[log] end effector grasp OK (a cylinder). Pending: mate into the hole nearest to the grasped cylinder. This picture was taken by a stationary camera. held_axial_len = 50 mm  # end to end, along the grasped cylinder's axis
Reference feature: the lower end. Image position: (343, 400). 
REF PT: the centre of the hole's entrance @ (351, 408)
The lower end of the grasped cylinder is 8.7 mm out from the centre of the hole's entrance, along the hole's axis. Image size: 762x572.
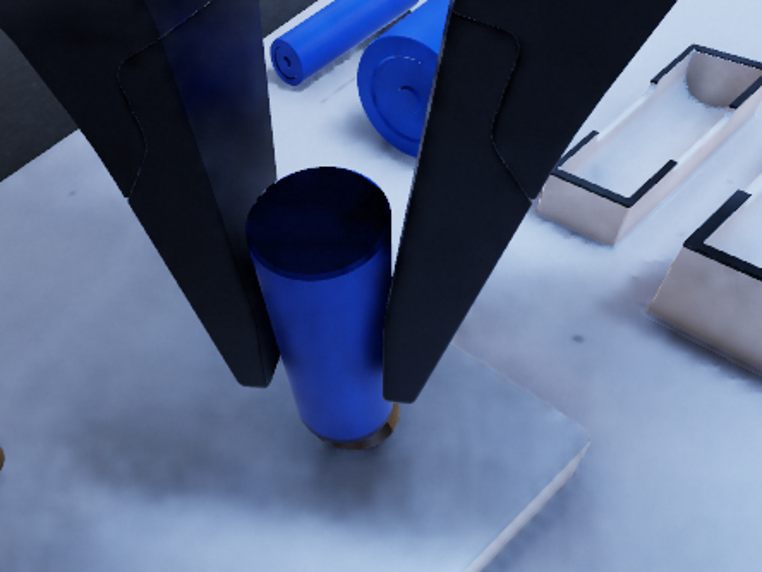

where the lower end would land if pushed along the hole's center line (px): (344, 424)

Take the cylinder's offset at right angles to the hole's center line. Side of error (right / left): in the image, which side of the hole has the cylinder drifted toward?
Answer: Left

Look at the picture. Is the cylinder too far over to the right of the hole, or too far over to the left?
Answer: left

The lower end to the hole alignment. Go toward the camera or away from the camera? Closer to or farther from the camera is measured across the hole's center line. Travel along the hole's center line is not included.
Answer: away

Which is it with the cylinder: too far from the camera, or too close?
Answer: Too close to the camera, 3.4 mm.

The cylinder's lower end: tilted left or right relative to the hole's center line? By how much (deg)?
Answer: right, 2°

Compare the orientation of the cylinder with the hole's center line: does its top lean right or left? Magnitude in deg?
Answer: left, 2°

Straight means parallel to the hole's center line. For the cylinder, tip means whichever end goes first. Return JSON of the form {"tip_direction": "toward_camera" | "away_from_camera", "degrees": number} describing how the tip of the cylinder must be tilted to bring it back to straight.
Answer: {"tip_direction": "toward_camera", "degrees": 7}

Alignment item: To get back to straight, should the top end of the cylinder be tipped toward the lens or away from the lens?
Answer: The top end should be tipped 7° away from the lens.
